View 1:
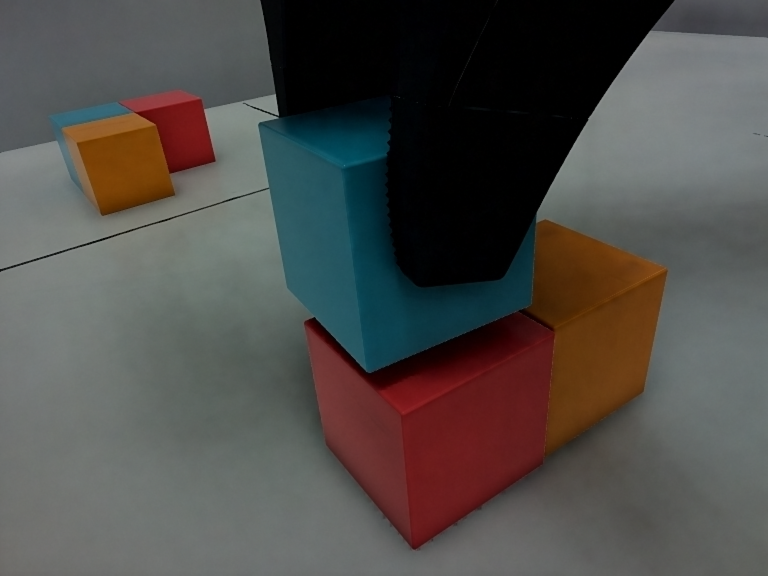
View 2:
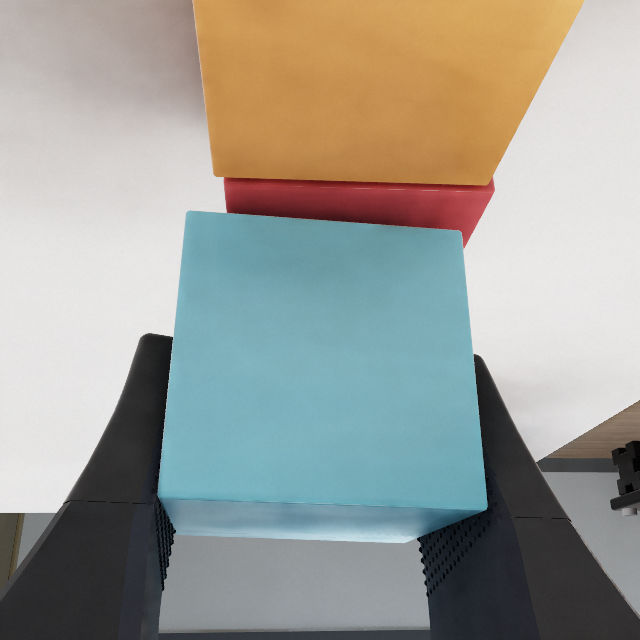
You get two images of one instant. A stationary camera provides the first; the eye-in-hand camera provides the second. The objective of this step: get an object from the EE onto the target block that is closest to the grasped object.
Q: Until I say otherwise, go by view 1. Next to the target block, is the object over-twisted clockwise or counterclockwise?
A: clockwise
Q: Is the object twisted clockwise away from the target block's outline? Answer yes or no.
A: Yes
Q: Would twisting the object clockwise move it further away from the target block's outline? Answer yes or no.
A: Yes
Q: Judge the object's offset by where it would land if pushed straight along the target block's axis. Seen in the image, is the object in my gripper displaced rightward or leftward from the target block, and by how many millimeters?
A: Leftward, 4.3 mm
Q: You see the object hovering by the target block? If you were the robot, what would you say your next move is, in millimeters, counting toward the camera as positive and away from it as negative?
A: +4.9 mm
